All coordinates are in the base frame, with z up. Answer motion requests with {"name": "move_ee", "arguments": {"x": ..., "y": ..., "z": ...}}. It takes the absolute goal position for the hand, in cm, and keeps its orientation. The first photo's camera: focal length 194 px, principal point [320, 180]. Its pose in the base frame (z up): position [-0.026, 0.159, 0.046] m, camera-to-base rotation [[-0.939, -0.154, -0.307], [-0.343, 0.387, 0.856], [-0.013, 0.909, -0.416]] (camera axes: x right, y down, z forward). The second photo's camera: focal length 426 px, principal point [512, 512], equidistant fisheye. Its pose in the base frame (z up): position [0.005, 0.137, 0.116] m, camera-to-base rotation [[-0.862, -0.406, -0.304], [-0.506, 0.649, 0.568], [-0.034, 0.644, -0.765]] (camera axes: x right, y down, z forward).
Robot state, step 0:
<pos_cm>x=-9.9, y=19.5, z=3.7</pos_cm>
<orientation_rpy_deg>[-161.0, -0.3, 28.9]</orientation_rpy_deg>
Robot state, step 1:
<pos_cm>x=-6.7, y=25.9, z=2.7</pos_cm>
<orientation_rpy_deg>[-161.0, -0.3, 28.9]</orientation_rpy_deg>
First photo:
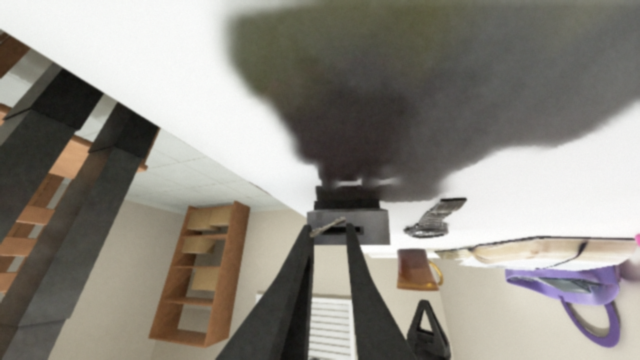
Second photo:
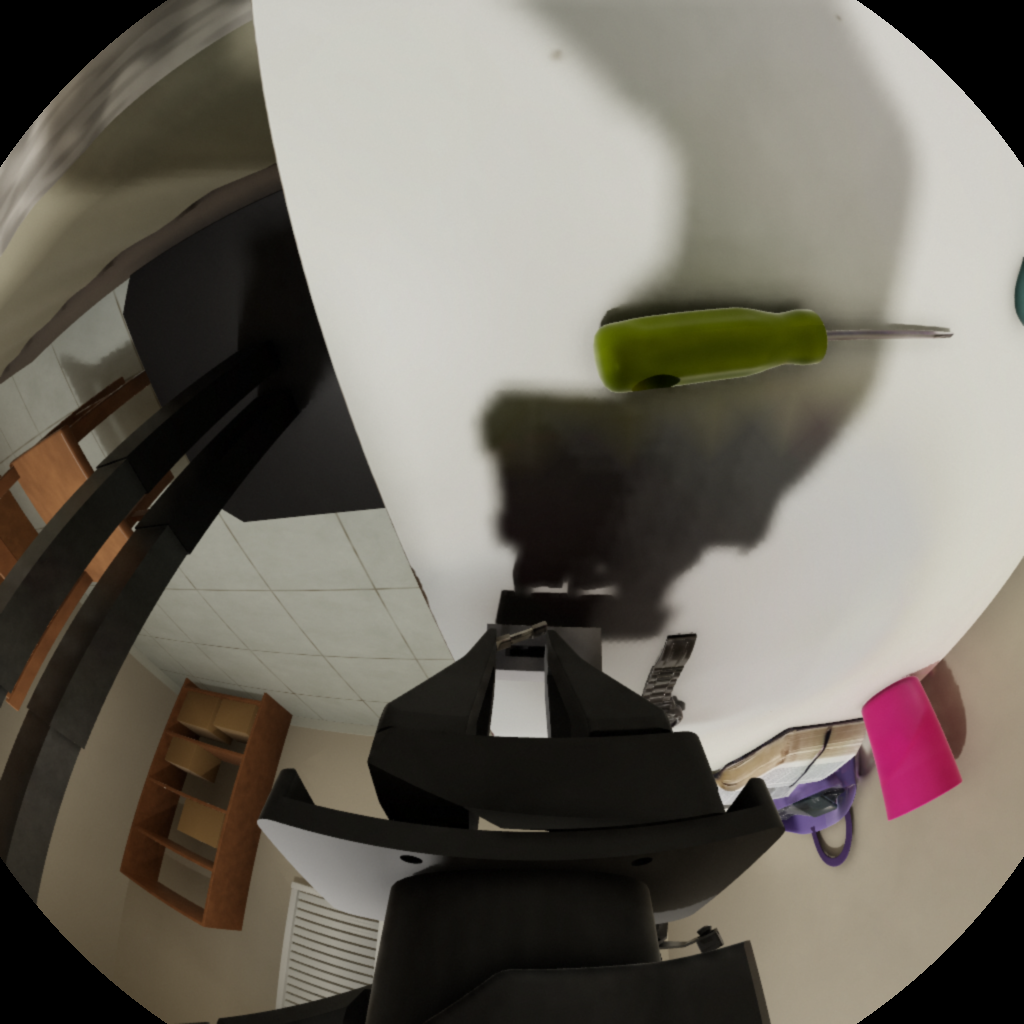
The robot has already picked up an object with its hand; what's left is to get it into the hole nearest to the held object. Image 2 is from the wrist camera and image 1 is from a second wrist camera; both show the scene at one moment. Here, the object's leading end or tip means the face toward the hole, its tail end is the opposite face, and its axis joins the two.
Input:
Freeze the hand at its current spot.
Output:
{"name": "move_ee", "arguments": {"x": -6.7, "y": 25.9, "z": 2.7}}

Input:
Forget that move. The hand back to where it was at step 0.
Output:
{"name": "move_ee", "arguments": {"x": -9.9, "y": 19.5, "z": 3.7}}

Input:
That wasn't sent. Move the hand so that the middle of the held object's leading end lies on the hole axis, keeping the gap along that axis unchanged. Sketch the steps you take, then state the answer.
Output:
Now at x=-6.7, y=25.9, z=2.7
Move by x=-0.7, y=-0.2, z=0.3
x: -6.7 - 0.7 = -7.4
y: 25.9 - 0.2 = 25.7
z: 2.7 + 0.3 = 3.0
Answer: {"name": "move_ee", "arguments": {"x": -7.4, "y": 25.7, "z": 3.0}}
